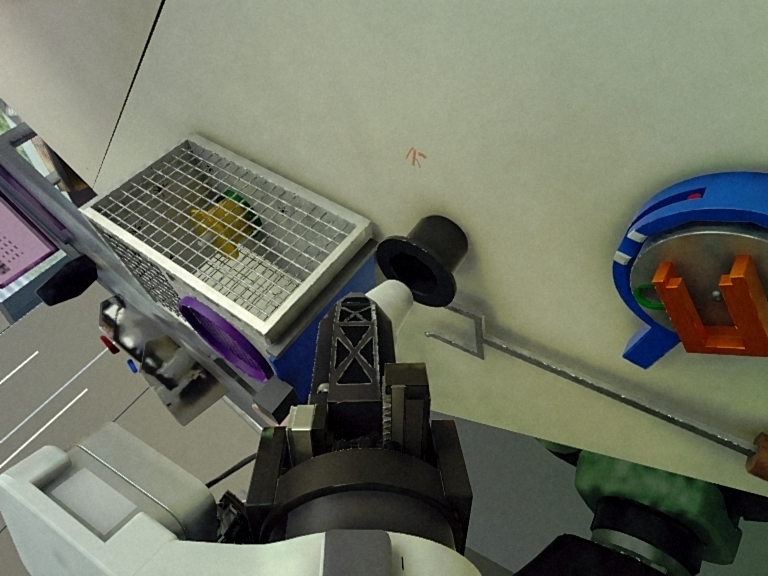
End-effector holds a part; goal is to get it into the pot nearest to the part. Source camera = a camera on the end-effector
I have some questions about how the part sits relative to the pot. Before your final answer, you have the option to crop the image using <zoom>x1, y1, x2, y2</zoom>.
<zoom>350, 240, 460, 350</zoom>
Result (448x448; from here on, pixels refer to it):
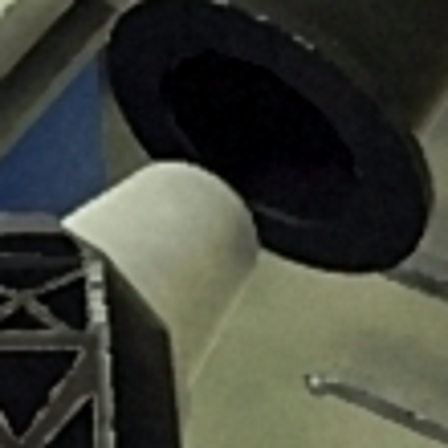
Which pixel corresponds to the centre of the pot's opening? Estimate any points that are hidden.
[258, 142]
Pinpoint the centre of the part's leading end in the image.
[189, 230]
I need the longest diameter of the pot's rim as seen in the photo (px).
229
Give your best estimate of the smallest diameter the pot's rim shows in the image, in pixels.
118
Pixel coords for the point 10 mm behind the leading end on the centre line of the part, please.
[153, 268]
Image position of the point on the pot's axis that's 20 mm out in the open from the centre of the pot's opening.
[174, 247]
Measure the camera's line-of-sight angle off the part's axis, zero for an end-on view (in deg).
41.3
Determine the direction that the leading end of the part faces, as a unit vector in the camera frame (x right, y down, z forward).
[0.47, -0.47, 0.75]
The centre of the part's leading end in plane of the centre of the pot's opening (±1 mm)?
No
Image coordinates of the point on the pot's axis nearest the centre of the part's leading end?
[194, 222]
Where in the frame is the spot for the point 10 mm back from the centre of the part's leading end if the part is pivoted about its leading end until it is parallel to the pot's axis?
[145, 284]
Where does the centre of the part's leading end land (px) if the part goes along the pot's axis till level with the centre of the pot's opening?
[253, 150]
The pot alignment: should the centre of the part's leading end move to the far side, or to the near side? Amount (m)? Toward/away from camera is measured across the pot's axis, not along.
0.0025 m to the near side
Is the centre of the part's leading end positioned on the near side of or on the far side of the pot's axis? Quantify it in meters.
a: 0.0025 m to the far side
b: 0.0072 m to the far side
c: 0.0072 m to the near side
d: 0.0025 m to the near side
a
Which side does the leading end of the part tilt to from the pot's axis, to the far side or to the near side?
Far side
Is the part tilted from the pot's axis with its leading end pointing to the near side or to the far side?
Far side
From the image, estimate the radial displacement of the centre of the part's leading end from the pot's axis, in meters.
0.0025
